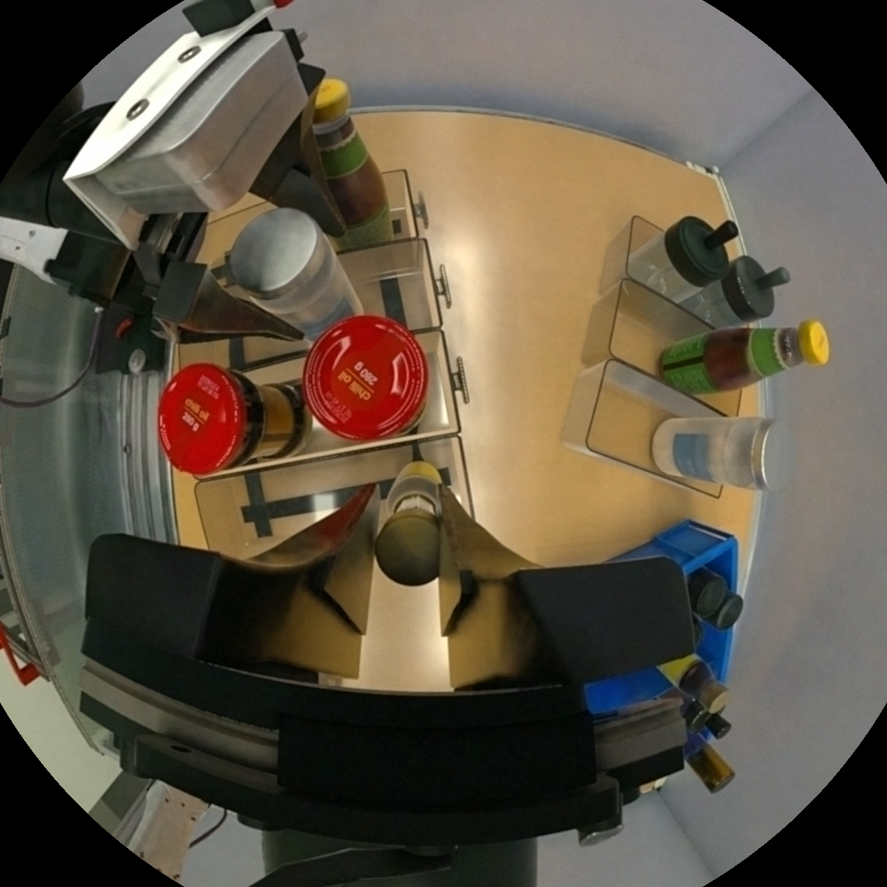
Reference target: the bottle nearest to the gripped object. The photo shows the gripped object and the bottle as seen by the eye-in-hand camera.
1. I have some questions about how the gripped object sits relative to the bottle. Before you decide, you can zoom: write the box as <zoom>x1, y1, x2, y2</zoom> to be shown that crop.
<zoom>350, 470, 470, 590</zoom>
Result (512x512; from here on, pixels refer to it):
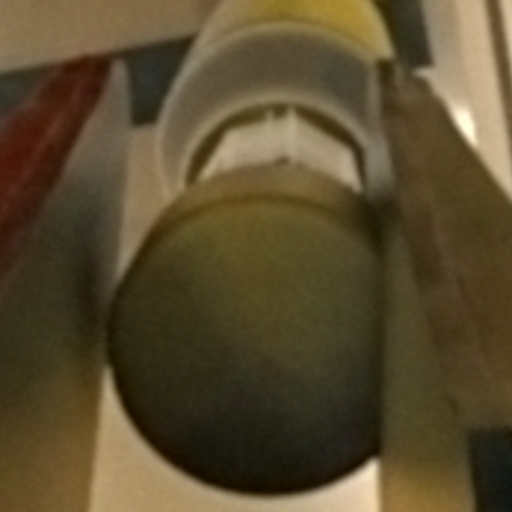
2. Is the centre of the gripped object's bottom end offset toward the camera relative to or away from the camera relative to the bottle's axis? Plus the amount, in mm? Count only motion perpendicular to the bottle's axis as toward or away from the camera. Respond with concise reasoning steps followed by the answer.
Leading end at x=272, y=300, bottle at x=277, y=231
Gap along the axis ≈ 31.2 mm
Pushed straight on, it lands at x=280, y=217
Its miss has a component of 14.0 px toward the camera
Scale that way ≈ 8.33 px/mm
Offset = 14.0 / 8.33 = 1.7 mm
Answer: toward, 1.7 mm
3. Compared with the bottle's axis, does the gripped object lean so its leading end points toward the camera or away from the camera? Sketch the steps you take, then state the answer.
If it were straight, the gripped object would be seen about 18° from end-on
It's seen about 14° from end-on
Its back end leans 18 - 14 = 4° toward the camera, so its leading end points away from the camera
Answer: away
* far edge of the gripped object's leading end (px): x=258, y=433
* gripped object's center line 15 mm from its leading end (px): x=266, y=341
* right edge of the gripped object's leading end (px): x=413, y=314
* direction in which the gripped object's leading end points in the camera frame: [-0.05, 0.03, 1.00]
